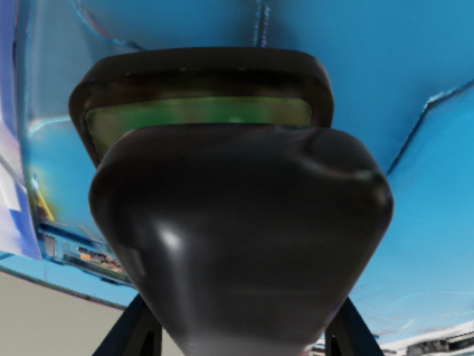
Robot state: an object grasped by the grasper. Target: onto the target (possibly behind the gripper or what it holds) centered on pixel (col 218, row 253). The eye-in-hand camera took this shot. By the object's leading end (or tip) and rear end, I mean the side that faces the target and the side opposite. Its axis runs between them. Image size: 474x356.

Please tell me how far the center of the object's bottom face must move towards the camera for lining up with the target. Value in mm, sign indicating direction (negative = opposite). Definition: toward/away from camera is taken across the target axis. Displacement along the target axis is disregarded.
-0.8
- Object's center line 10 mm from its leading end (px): (236, 308)
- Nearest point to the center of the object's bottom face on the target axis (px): (215, 281)
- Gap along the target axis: 10.7 mm
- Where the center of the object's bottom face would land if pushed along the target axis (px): (239, 254)
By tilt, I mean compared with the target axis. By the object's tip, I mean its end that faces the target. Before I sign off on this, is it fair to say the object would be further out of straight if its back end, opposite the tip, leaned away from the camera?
No
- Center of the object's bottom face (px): (237, 282)
